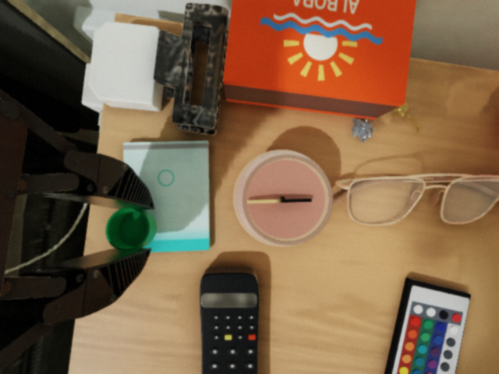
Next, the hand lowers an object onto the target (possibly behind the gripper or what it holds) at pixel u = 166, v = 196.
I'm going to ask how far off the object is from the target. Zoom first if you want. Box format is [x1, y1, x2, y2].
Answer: [50, 60, 320, 330]
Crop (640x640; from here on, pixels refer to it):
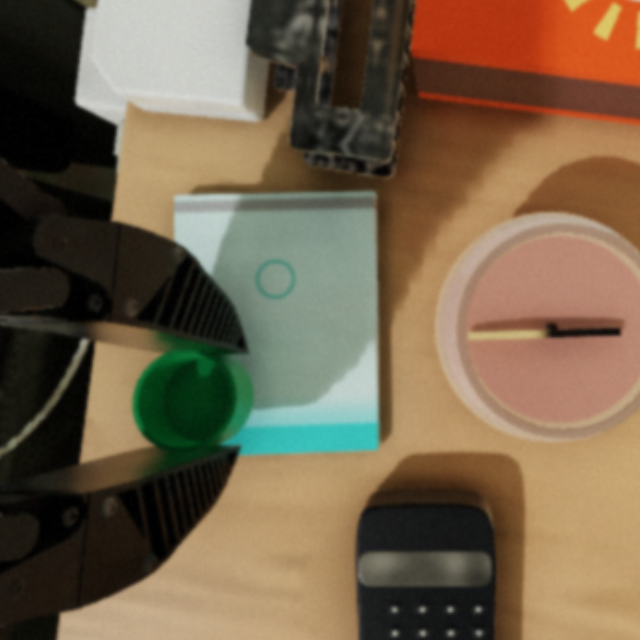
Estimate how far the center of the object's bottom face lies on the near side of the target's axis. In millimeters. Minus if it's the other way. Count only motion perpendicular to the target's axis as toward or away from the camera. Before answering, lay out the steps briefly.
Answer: Leading end at (208, 398), target at (276, 323)
Gap along the axis ≈ 10.1 mm
Pushed straight on, it lands at (221, 393)
Its miss has a component of 71.6 px to the far side
Scale that way ≈ 2.98 px/mm
Offset = 71.6 / 2.98 = 24.0 mm
So: -24.0
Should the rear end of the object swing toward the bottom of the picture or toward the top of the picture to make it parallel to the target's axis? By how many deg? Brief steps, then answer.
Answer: Leading end at (208, 398)
10 mm back along its center line: (192, 399)
If it were straight, that would be at (193, 404)
The difference has a component of 5.1 px toward the top of the picture
At about 3.29 px/mm, that's 5.1 / 3.29 = 1.6 mm
Its rear end leans asin(1.6 / 10) = 9° that way, so its leading end points toward the bottom of the picture
So: 9 deg down
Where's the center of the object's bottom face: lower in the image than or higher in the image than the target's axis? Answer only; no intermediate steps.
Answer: lower
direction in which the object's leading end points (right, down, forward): [-0.02, 0.16, 0.99]
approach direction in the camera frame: [-0.03, 0.00, 1.00]
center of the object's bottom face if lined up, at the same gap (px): (265, 324)
